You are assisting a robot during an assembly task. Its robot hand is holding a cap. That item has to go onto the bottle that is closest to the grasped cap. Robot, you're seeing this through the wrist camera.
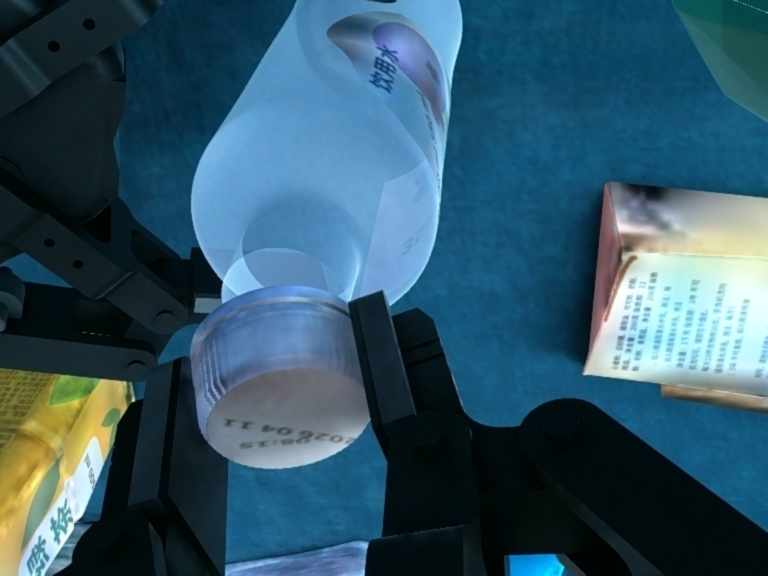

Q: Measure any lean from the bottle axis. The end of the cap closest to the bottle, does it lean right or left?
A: It leans left.
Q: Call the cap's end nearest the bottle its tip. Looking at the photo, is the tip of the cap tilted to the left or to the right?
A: To the left.
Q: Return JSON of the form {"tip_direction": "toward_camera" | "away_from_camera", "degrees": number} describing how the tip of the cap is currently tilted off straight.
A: {"tip_direction": "toward_camera", "degrees": 7}
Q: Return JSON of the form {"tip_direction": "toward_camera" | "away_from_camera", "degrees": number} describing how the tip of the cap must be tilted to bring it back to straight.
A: {"tip_direction": "away_from_camera", "degrees": 7}
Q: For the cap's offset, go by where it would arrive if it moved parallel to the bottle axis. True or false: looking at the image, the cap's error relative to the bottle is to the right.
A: True
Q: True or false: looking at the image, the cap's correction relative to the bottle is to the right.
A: False
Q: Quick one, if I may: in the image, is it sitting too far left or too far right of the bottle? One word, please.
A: right
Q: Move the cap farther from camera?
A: No
